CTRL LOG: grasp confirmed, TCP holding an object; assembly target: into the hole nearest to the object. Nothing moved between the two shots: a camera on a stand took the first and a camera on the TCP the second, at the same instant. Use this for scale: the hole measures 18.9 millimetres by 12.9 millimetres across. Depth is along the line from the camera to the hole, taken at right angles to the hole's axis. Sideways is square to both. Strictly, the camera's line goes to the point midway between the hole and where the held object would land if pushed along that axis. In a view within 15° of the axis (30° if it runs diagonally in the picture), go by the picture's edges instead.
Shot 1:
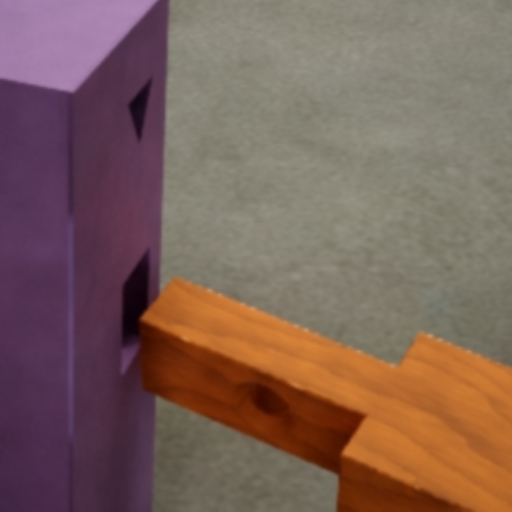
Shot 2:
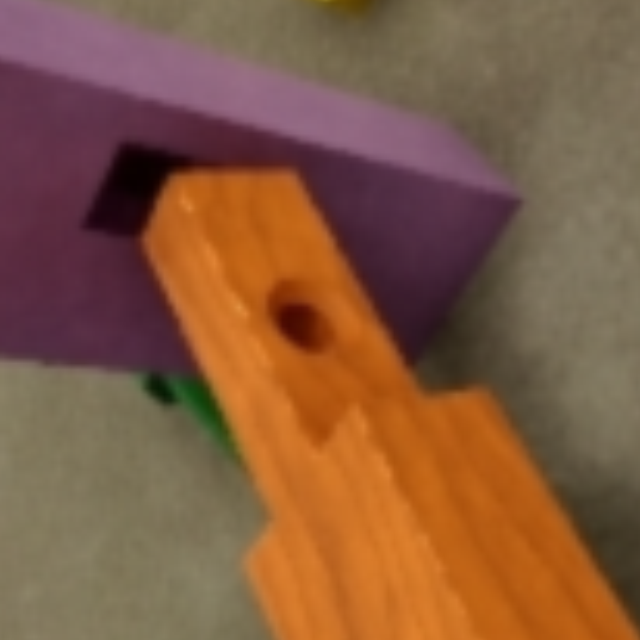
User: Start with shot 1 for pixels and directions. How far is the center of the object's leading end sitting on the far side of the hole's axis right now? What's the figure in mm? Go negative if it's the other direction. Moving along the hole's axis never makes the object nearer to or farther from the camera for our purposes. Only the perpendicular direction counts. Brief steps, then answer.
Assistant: Shot 1: leading end at (158, 332), hole at (135, 311)
Shot 2: leading end at (217, 204), hole at (164, 198)
Let g be the gap along the axis, d the offset away from shot 1's camera, and s the offset downward in shot 1
s ≈ 2.7 mm
In shot 1 it looks 4.6 mm out along the axis: 0.96 g + 0.27 d = 4.6
In shot 2 it looks 5.1 mm across the axis (right is positive): 1.0 d - 0.03 s = 5.1
Solving: g = 3.3 mm, d = 5.2 mm
Answer: 5.2

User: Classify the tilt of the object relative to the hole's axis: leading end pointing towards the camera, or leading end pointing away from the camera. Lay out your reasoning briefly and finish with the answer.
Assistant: If it were straight, the object would be seen about 75° from end-on
It's seen about 68° from end-on
Its rear end leans 75 - 68 = 7° towards the camera, so its leading end points away from the camera
Answer: away

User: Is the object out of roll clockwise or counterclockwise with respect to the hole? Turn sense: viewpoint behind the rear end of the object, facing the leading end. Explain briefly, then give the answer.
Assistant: Across its leading end, its midline runs from (139, 355) to (175, 311)
Matched to the hole, that would run from (139, 350) to (175, 316)
So it's rolled about 12° counterclockwise
Answer: counterclockwise

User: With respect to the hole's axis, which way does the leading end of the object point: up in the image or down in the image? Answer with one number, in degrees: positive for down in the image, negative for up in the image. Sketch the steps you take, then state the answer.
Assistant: Leading end at (158, 332)
50 mm back along its center line: (420, 444)
If it were straight, that would be at (440, 395)
The difference has a component of 50.7 px down in the image
At about 6.09 px/mm, that's 50.7 / 6.09 = 8.3 mm
Its rear end leans asin(8.3 / 50) = 10° that way, so its leading end points up in the image
Answer: -10
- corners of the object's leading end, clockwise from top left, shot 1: (174, 274), (176, 345), (141, 390), (137, 319)
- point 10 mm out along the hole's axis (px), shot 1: (191, 323)
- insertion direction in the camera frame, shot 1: [-0.96, -0.20, 0.19]
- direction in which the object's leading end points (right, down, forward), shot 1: [-0.88, -0.34, 0.32]
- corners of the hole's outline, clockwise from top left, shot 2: (123, 141), (245, 170), (202, 250), (80, 228)
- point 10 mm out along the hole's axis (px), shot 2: (196, 244)
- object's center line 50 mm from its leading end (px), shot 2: (391, 537)
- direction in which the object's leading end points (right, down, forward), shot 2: [-0.40, -0.76, 0.52]
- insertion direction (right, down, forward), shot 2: [-0.45, -0.61, 0.65]
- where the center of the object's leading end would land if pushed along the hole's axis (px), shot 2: (206, 189)
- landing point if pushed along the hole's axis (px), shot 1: (139, 328)

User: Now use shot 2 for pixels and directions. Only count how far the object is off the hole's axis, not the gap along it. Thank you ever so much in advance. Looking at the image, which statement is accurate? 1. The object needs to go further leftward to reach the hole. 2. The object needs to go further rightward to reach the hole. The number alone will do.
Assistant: 1

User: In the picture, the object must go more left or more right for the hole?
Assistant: More left

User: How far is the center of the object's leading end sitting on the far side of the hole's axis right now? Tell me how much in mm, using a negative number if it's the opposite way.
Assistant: 3.0

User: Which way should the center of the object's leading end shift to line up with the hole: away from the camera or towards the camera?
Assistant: towards
